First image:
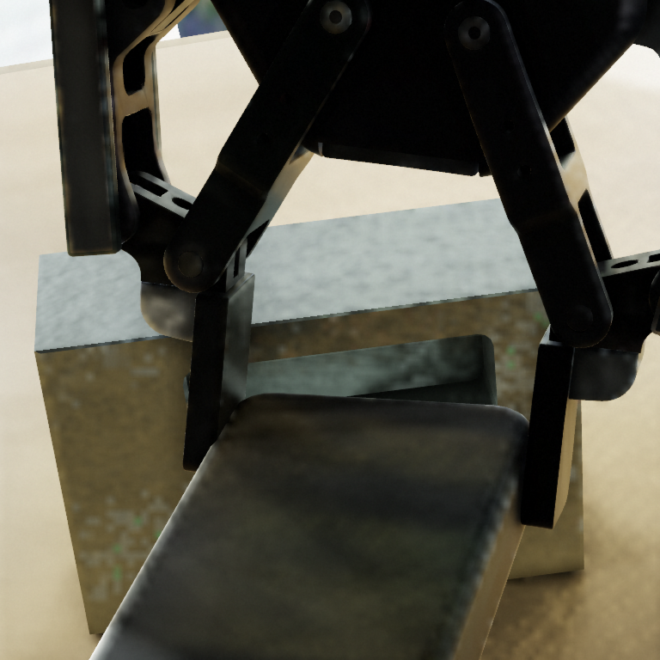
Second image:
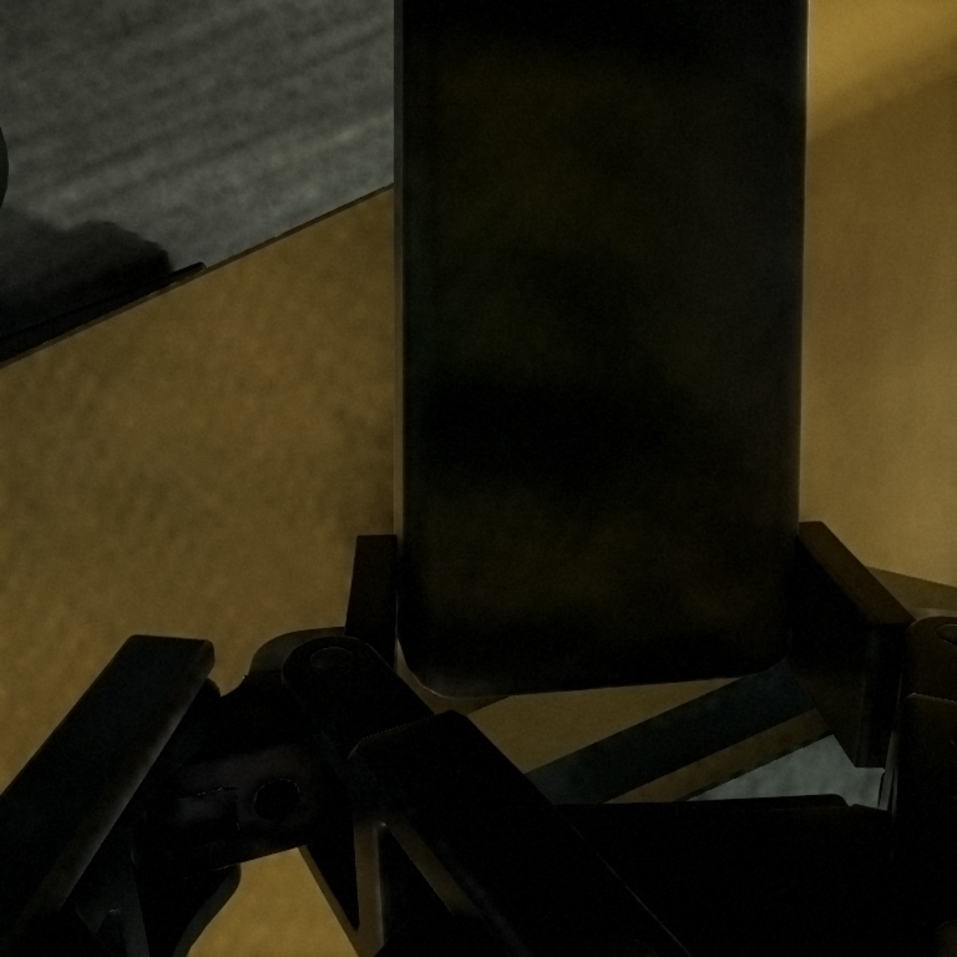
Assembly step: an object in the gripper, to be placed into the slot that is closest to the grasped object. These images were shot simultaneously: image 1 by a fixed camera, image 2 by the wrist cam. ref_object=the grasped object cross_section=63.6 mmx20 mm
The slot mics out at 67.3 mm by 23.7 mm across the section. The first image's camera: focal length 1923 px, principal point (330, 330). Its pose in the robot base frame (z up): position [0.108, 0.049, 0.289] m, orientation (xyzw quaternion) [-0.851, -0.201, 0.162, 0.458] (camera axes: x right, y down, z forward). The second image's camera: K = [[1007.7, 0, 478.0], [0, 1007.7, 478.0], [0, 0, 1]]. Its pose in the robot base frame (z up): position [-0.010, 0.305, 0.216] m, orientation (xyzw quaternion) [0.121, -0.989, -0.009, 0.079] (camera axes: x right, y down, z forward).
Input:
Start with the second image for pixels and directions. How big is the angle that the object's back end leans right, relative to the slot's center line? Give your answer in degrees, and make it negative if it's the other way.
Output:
20
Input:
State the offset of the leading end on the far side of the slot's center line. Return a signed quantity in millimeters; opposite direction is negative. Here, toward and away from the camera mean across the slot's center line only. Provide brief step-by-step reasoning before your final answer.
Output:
The second image: leading end at (590, 674), slot at (670, 738)
The first image: leading end at (391, 436), slot at (342, 397)
Let g be the gap along the axis, d the offset away from the second image's camera, and s the offset to the right in the second image
s ≈ -8.6 mm
In the second image it looks 13.8 mm out along the axis: 0.93 g + 0.38 d + 0.01 s = 13.8
In the first image it looks 9.8 mm out along the axis: 0.56 g + 0.8 d - 0.22 s = 9.8
Solving: g = 15.3 mm, d = -0.8 mm
Answer: -0.8
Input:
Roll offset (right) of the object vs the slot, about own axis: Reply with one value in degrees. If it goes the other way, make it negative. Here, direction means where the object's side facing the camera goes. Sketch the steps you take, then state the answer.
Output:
Across its leading end, its midline runs from (425, 684) to (746, 664)
Matched to the slot, that would run from (425, 685) to (745, 663)
So it's rolled about 1° left
Answer: -1
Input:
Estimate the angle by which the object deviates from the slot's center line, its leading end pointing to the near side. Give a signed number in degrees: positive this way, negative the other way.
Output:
-2
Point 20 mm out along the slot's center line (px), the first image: (353, 450)
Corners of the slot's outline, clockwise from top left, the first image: (180, 371), (494, 331), (498, 423), (194, 462)
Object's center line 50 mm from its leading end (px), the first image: (333, 566)
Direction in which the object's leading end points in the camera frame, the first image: [0.25, -0.44, 0.86]
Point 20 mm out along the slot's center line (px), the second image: (628, 628)
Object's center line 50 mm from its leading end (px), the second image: (591, 369)
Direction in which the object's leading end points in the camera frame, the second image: [0.01, 0.99, 0.15]
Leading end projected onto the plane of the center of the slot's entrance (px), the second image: (622, 758)
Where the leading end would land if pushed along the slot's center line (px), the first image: (382, 395)
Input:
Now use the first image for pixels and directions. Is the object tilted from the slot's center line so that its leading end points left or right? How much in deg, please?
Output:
Right, 19°
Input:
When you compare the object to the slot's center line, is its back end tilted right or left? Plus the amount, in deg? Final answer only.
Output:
Left, 19°
